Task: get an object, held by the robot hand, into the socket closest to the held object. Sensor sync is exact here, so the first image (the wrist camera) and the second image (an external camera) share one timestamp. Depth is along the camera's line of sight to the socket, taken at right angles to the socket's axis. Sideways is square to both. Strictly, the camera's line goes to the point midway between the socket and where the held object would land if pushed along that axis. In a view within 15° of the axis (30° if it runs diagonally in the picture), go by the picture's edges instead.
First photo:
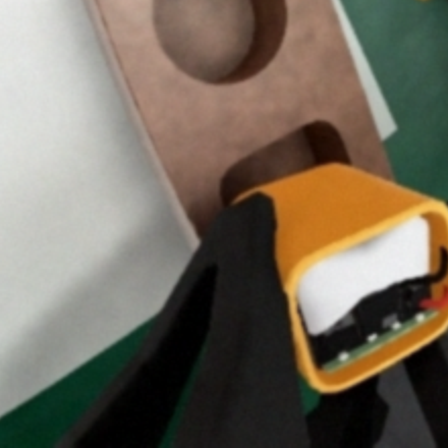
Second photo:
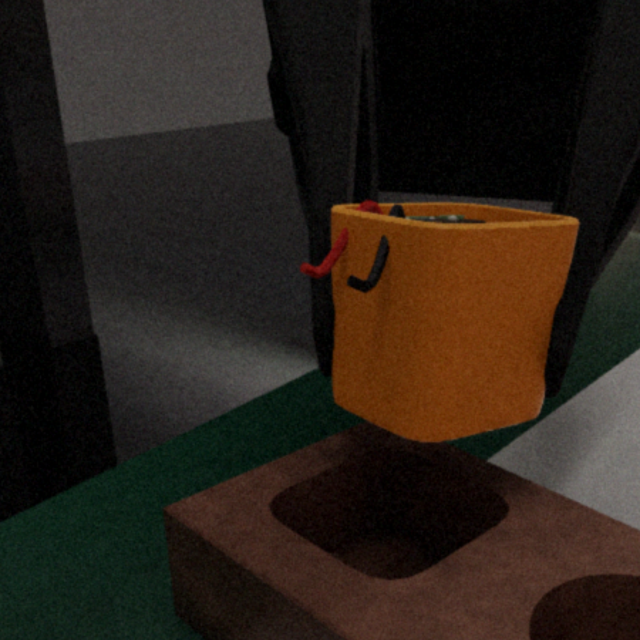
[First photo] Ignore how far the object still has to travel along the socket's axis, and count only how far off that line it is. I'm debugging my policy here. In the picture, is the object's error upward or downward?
Downward

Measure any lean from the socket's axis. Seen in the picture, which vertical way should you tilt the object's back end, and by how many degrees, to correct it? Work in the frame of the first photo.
Up, 7.0°

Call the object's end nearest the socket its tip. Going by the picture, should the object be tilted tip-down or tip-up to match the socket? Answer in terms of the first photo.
tip-down

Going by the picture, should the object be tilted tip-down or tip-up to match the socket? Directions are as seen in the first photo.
tip-down

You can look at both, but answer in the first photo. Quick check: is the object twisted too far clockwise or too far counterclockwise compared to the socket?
clockwise

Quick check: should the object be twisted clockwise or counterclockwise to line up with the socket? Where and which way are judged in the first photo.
counterclockwise

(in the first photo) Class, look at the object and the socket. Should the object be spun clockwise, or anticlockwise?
anticlockwise

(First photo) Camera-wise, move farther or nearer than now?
Farther

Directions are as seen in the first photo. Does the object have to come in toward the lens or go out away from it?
out
